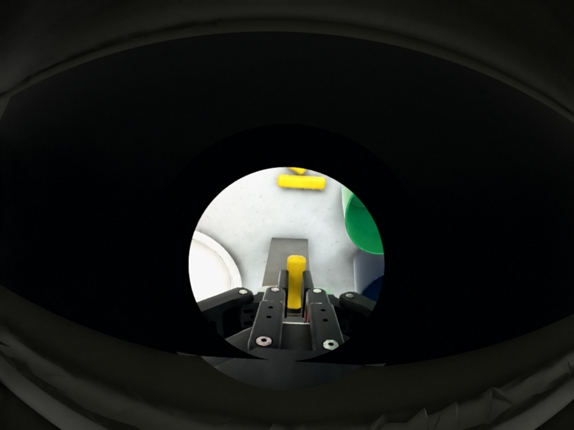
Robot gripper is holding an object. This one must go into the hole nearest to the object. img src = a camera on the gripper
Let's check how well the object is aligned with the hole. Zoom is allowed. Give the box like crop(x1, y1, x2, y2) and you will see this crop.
crop(260, 230, 360, 330)
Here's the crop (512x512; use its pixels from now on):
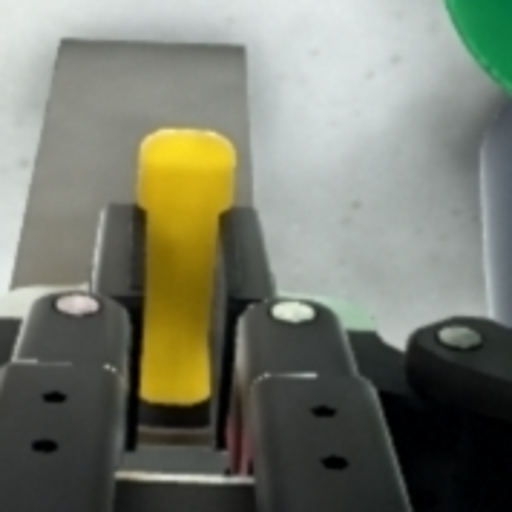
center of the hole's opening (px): (173, 403)
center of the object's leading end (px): (170, 394)
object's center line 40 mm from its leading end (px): (187, 171)
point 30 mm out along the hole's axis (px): (180, 259)
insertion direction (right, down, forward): [-0.02, 0.92, 0.40]
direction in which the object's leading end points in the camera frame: [-0.05, 0.96, 0.27]
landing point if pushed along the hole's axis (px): (170, 410)
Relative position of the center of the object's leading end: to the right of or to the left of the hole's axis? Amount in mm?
left, 0.6 mm
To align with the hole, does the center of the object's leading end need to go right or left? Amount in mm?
right, 0.6 mm
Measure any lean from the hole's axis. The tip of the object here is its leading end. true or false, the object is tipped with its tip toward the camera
true
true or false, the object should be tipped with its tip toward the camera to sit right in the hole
false
